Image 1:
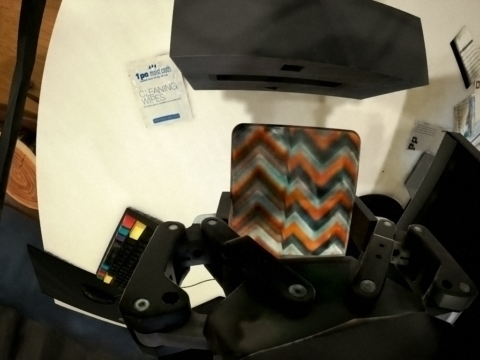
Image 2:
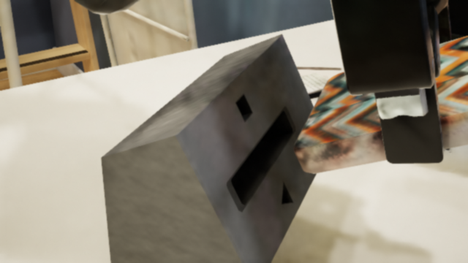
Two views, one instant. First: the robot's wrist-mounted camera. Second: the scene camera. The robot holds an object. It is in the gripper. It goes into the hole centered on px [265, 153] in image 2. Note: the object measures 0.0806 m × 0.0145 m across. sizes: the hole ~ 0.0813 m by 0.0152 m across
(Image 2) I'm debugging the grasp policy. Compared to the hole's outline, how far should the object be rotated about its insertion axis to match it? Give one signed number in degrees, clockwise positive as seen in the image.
4.7°

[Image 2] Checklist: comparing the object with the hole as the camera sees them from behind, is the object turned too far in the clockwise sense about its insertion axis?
No

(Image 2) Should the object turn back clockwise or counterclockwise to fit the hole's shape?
clockwise

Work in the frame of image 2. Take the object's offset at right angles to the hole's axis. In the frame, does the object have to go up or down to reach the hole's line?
It has to go down in the frame.

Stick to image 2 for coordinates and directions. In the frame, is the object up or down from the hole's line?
It's up from the line in the frame.

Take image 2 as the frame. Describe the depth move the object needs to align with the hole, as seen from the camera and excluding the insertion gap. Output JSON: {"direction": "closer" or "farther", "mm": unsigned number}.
{"direction": "closer", "mm": 6.6}

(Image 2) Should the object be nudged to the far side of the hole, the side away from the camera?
No
